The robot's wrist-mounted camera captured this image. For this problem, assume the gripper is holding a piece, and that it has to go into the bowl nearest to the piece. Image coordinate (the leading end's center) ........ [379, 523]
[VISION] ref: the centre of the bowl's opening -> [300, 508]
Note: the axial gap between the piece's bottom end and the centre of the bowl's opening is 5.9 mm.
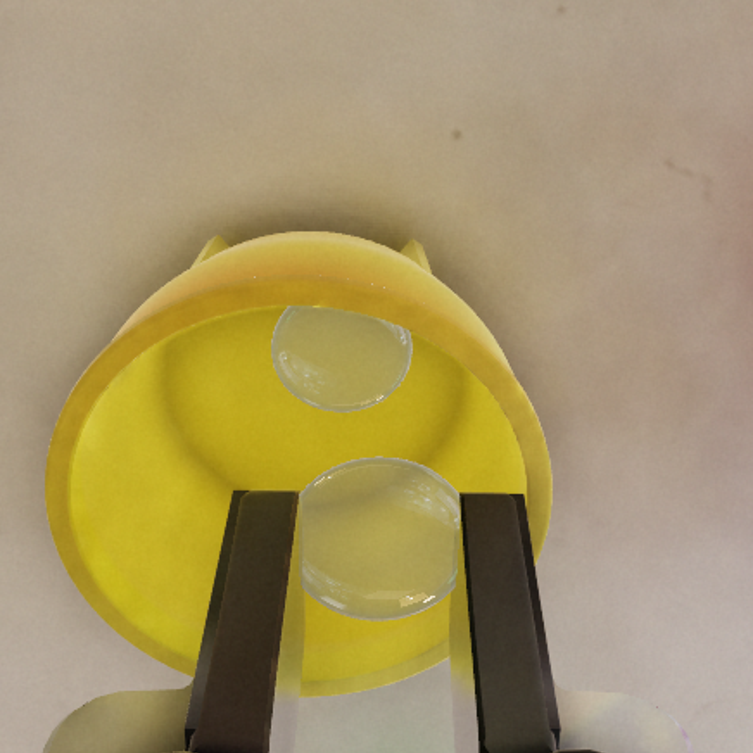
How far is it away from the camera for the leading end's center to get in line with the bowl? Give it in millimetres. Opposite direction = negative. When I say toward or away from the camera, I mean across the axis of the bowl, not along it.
2.9
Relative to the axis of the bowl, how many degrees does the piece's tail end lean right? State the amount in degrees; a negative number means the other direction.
-1
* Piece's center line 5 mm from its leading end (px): [379, 552]
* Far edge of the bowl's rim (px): [294, 681]
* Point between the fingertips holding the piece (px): [379, 559]
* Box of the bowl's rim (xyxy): [69, 307, 526, 681]
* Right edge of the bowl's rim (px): [526, 516]
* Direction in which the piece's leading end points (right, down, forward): [-0.02, -0.40, 0.91]
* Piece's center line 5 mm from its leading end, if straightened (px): [379, 552]
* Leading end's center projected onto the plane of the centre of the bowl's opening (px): [379, 490]
